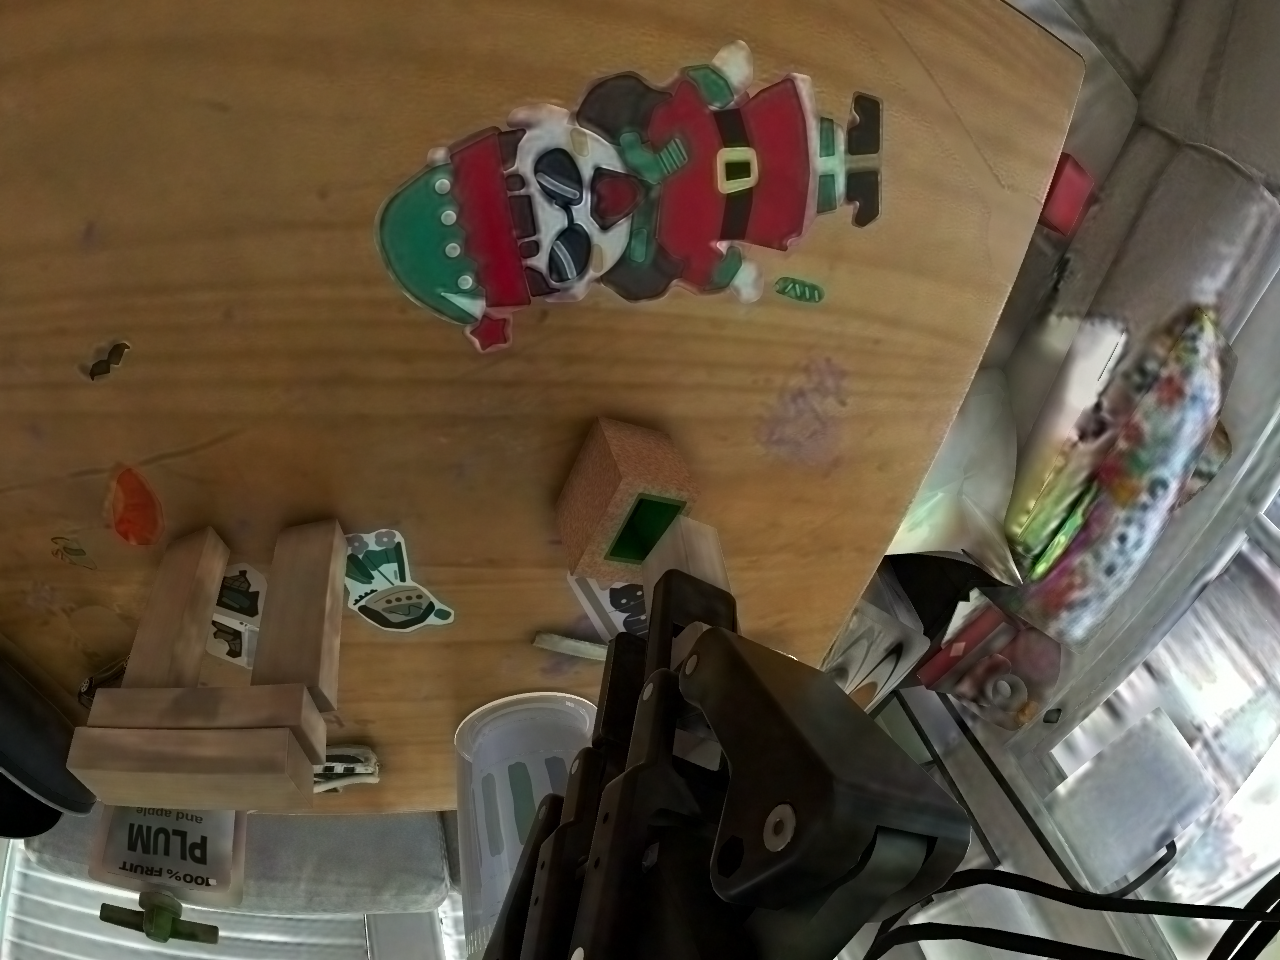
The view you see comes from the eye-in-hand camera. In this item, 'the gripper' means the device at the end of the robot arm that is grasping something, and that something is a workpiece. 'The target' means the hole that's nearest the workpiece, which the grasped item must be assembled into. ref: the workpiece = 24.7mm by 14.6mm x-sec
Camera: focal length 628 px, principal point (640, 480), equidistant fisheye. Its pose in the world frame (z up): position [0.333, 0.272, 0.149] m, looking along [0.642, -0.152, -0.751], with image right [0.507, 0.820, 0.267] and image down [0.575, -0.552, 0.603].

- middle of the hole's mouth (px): (644, 531)
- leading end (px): (677, 546)
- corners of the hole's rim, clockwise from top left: (640, 497), (681, 506), (648, 561), (608, 555)
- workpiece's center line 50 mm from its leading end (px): (699, 672)
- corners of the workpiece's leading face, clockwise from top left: (677, 513), (716, 527), (677, 576), (639, 564)
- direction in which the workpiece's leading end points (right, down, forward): [-0.08, -0.60, 0.79]
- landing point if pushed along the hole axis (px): (666, 522)
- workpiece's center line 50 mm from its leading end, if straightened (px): (733, 669)
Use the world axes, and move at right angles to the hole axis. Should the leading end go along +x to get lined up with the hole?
no
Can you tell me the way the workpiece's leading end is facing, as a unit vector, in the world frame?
[0.12, 0.15, -0.98]
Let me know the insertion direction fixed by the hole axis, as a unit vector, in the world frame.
[0.00, 0.00, -1.00]
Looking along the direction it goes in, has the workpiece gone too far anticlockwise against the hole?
No
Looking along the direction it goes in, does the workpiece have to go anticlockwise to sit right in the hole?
Yes
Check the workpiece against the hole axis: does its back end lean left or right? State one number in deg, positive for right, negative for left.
-10
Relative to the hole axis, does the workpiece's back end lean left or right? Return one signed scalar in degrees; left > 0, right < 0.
+10
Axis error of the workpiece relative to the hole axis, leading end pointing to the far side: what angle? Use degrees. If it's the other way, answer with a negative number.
+5
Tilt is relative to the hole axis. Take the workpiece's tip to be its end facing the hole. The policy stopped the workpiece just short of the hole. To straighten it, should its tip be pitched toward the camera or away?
Its tip should be pitched toward the camera.
